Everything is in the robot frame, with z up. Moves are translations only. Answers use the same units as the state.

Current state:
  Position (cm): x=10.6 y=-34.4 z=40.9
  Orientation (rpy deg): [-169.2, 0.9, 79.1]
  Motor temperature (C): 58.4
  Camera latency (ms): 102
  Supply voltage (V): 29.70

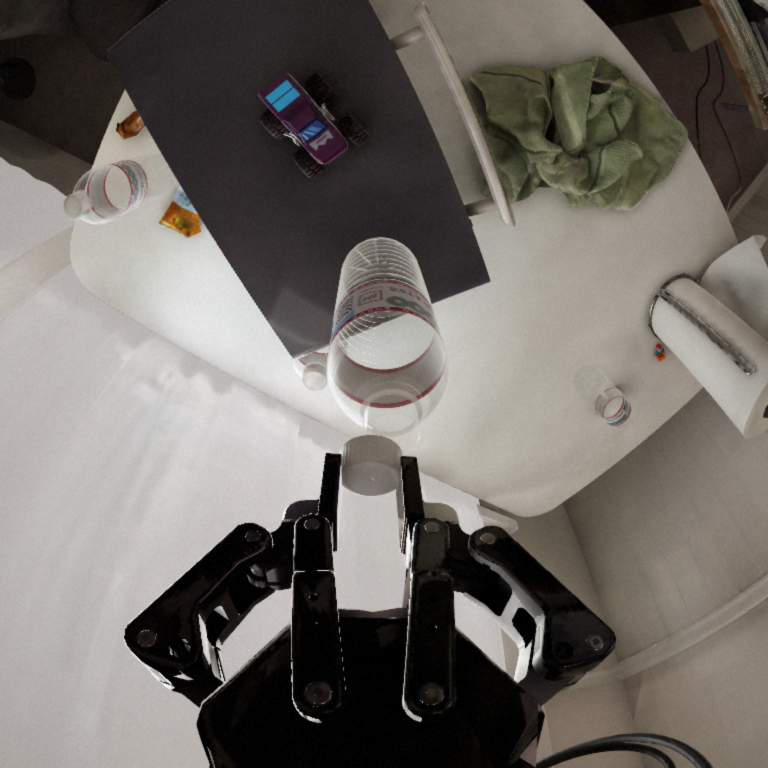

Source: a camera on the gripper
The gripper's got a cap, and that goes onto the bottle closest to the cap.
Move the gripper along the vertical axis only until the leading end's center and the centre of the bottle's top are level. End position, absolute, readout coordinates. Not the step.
x=10.6 y=-34.4 z=39.2

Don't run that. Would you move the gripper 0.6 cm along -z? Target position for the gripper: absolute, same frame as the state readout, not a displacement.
x=10.6 y=-34.4 z=40.3
